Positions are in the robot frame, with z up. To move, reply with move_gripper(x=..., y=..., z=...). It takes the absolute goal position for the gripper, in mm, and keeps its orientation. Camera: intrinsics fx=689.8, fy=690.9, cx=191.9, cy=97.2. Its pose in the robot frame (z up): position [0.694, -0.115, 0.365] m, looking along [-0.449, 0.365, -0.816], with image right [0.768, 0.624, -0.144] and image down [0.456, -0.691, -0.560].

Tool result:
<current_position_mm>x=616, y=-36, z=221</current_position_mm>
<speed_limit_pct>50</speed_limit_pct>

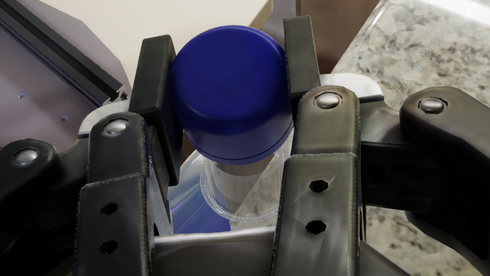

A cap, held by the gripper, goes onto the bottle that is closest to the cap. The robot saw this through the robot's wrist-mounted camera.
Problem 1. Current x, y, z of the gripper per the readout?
x=616, y=-36, z=221

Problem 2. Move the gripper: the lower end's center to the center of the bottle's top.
move_gripper(x=616, y=-36, z=207)
